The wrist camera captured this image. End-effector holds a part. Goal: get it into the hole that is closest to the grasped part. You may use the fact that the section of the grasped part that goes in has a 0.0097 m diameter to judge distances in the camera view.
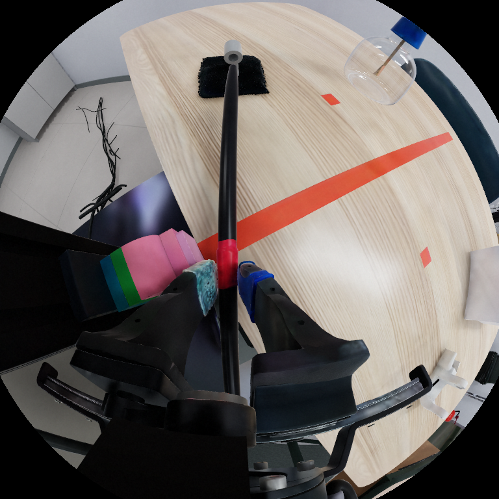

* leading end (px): (233, 66)
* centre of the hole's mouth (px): (233, 57)
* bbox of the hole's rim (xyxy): [228, 53, 238, 61]
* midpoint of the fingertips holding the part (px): (228, 262)
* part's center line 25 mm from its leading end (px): (232, 79)
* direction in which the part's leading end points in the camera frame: [-0.01, -1.00, 0.04]

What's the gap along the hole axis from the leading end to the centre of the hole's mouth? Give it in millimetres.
Hard to tell at this size: probably 8 to 33 mm. A closer look would help.
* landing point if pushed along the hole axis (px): (232, 57)

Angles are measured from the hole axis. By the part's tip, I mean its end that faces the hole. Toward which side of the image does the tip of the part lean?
Right

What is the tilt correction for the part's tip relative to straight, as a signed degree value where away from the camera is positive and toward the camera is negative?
+4°
